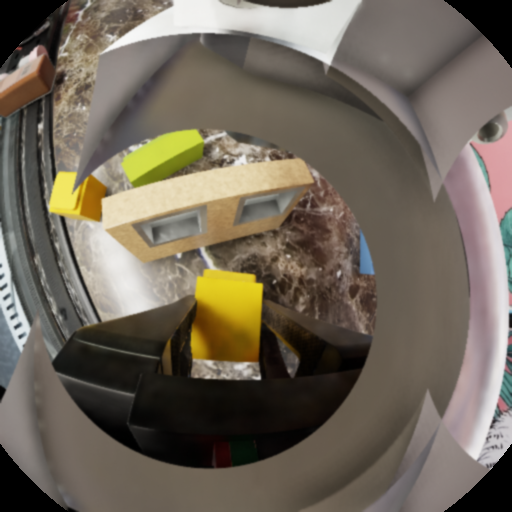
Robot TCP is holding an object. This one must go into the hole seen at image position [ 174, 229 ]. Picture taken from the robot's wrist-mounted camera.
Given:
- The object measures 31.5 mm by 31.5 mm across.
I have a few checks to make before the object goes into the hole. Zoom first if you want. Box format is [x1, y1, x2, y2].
[10, 120, 300, 410]
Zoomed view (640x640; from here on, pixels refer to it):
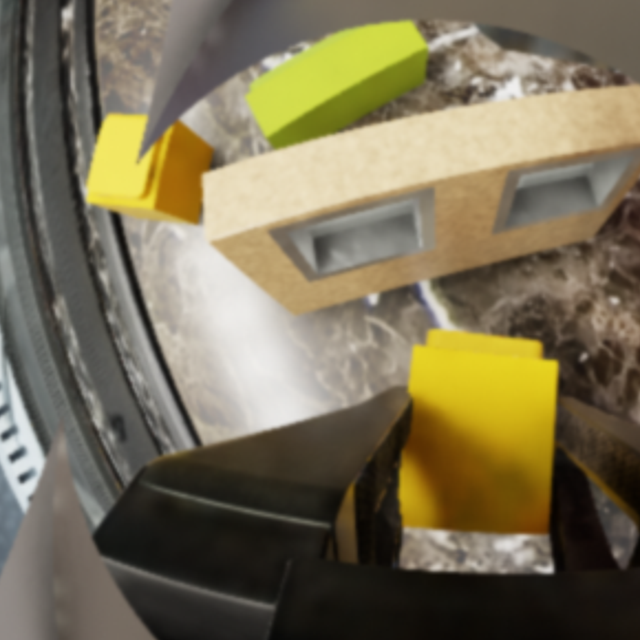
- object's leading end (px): (481, 346)
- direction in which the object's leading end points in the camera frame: [0.06, -0.95, 0.32]
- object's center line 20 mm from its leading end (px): (474, 427)
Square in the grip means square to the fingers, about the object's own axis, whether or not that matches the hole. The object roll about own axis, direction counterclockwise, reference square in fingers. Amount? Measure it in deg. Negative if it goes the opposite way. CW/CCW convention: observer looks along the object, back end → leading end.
1
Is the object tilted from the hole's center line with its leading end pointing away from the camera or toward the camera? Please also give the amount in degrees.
3° away
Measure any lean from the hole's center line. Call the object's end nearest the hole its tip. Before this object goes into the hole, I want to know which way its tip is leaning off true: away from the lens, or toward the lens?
Away from the lens
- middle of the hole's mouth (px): (361, 240)
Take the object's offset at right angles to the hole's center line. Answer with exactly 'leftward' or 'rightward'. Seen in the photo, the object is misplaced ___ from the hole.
rightward
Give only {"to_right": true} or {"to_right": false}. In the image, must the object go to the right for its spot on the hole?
{"to_right": false}
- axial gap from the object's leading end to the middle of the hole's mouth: 35 mm
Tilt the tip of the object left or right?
Left
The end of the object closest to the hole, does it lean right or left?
It leans right.
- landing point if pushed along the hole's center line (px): (443, 218)
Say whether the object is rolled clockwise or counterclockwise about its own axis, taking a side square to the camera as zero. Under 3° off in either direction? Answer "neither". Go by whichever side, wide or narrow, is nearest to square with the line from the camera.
clockwise
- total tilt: 23°
